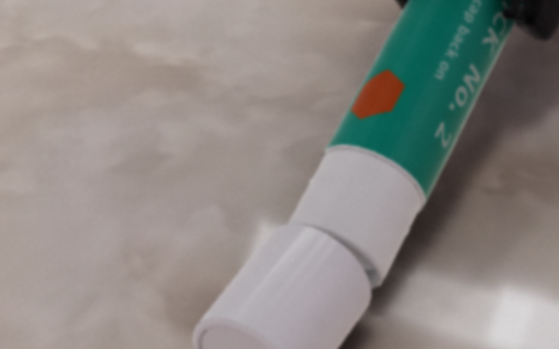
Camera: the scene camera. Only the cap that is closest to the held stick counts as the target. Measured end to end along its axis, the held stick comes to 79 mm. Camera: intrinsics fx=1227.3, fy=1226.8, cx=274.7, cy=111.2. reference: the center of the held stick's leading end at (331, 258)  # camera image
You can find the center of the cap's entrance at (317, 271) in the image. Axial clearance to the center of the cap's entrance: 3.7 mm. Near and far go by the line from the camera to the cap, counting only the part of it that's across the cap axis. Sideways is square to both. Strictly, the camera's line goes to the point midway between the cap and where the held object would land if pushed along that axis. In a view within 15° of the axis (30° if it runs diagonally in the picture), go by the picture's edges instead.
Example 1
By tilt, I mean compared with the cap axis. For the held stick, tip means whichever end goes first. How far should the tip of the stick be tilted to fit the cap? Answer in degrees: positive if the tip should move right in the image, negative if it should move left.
-8°

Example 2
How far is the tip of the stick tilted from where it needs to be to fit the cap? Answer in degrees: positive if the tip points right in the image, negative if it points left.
+8°

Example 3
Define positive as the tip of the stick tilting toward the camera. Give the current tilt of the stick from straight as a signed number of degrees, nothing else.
-13

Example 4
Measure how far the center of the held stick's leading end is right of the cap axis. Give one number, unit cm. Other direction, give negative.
0.06
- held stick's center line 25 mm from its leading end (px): (394, 139)
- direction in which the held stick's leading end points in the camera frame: [-0.45, 0.76, -0.47]
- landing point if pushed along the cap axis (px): (320, 273)
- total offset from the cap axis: 0.06 cm
